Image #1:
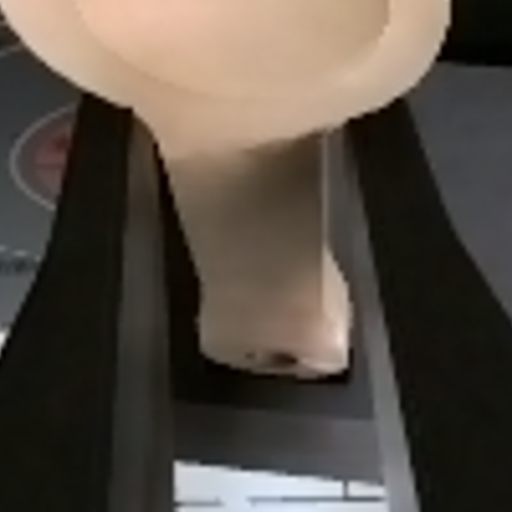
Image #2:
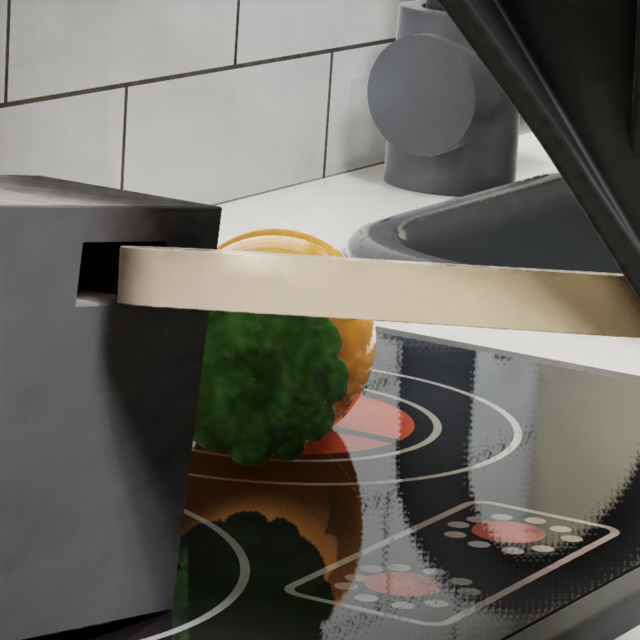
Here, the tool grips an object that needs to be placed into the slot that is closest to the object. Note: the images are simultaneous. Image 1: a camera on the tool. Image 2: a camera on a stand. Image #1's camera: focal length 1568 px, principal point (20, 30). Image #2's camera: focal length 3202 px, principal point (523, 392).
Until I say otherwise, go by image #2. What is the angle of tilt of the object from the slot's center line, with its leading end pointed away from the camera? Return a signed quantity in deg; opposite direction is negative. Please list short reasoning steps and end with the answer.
Leading end at (127, 273)
50 mm back along its center line: (455, 295)
If it were straight, that would be at (441, 331)
The difference has a component of 9.7 px farther from the camera
At about 3.3 px/mm, that's 9.7 / 3.3 = 2.9 mm
Its tail end leans asin(2.9 / 50) = 3° that way, so its leading end points closer to the camera
Answer: -3
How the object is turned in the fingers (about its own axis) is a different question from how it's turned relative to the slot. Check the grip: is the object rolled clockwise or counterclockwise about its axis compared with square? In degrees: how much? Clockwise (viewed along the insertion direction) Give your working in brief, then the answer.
Across its leading end, its midline runs from (126, 302) to (128, 245)
Square in the fingers, that would run from (128, 301) to (126, 246)
So it's rolled about 9° clockwise
Answer: clockwise, 9°
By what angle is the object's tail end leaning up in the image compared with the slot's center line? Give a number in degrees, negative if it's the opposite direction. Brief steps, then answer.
Leading end at (127, 273)
50 mm back along its center line: (455, 295)
If it were straight, that would be at (441, 331)
The difference has a component of 38.7 px up in the image
At about 7.43 px/mm, that's 38.7 / 7.43 = 5.2 mm
Its tail end leans asin(5.2 / 50) = 6° that way, so its leading end points down in the image
Answer: 6
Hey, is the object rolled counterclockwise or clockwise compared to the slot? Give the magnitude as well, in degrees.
clockwise, 1°
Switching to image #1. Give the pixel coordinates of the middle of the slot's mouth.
(277, 349)
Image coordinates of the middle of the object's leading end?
(277, 348)
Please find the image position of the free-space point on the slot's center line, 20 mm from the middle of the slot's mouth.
(284, 300)
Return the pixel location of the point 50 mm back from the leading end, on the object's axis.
(265, 244)
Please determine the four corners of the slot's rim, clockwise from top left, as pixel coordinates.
(206, 313), (352, 327), (350, 386), (201, 371)
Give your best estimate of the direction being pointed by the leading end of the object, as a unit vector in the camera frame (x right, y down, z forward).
[0.18, 0.43, 0.89]
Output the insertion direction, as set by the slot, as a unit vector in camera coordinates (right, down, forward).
[0.09, 0.51, 0.85]
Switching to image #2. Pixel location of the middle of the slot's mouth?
(122, 273)
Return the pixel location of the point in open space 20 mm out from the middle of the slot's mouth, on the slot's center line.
(243, 296)
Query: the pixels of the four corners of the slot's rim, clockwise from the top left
(83, 242), (166, 241), (159, 303), (75, 307)
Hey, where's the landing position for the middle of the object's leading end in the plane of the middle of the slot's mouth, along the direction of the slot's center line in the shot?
(121, 272)
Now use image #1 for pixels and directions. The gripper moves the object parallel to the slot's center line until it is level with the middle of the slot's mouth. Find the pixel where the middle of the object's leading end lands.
(277, 350)
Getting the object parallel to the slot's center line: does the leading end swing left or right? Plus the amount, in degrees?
left, 4°
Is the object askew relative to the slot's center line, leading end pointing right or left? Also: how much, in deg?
right, 4°
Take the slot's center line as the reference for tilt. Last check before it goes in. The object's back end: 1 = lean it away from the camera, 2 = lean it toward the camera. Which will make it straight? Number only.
1
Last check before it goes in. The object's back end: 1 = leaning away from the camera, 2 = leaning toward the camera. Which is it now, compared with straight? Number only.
2
